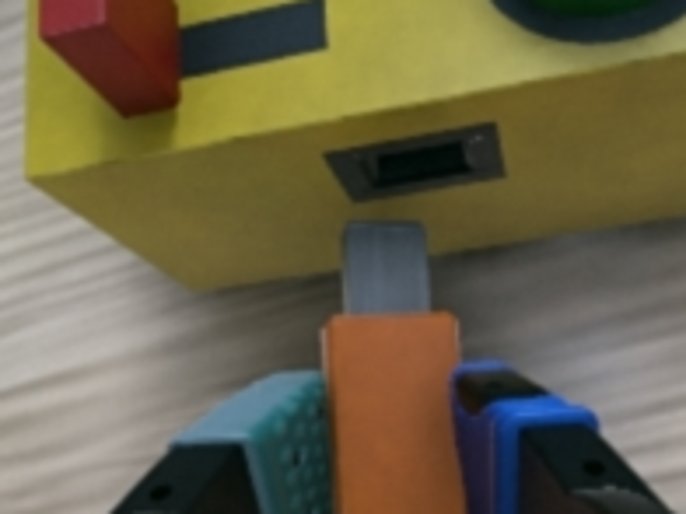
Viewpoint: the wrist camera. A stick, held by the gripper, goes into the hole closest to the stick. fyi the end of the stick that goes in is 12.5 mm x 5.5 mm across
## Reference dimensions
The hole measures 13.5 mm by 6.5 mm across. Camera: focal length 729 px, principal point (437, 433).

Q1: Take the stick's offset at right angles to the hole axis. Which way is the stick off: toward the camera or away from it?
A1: Away from the camera, 7.8 mm.

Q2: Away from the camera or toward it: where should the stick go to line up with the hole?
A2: Toward it

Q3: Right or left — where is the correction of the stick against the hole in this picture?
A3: Right

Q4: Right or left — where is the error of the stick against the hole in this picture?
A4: Left

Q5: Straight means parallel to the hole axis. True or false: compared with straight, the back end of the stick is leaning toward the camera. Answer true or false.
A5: false

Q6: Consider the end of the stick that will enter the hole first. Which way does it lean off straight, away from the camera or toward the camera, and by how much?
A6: Toward the camera, 13°
